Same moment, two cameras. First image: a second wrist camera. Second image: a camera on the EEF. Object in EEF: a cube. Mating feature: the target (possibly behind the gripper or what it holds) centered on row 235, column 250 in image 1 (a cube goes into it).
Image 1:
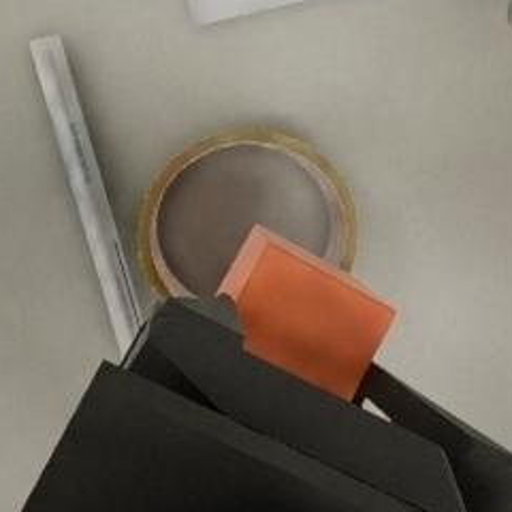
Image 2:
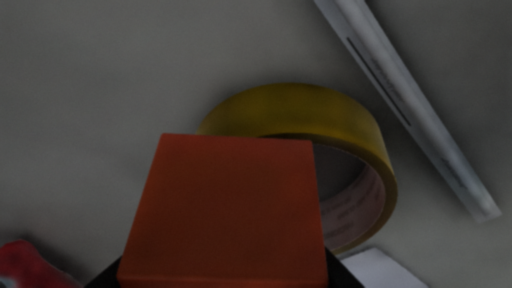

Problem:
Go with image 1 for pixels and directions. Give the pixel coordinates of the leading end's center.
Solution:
(277, 306)
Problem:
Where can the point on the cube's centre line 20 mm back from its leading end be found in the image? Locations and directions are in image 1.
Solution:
(283, 320)
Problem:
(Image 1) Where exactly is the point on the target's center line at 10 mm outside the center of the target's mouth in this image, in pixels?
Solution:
(251, 238)
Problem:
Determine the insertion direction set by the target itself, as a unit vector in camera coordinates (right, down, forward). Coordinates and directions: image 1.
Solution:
[-0.12, -0.06, 0.99]
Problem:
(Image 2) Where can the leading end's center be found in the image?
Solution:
(235, 186)
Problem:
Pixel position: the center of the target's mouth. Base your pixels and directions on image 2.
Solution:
(288, 211)
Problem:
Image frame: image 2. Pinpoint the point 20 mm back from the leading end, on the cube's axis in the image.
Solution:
(232, 233)
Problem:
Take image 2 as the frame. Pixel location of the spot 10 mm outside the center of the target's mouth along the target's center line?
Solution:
(290, 231)
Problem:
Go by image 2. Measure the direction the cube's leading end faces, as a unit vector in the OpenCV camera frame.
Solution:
[0.00, -0.68, 0.73]
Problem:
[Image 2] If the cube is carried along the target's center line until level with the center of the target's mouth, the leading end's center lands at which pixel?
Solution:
(235, 176)
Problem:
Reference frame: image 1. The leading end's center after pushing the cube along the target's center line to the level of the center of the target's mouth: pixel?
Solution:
(275, 303)
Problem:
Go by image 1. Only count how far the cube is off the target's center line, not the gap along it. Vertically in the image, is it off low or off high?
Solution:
Low
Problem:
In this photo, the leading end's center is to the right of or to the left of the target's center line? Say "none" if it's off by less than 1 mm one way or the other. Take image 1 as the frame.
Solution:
right
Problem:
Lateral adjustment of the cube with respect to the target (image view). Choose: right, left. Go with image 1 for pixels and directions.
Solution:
Left
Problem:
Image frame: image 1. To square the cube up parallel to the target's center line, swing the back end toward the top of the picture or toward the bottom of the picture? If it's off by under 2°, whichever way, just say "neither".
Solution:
neither
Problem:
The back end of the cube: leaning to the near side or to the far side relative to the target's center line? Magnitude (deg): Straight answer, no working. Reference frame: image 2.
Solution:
0.5° to the far side
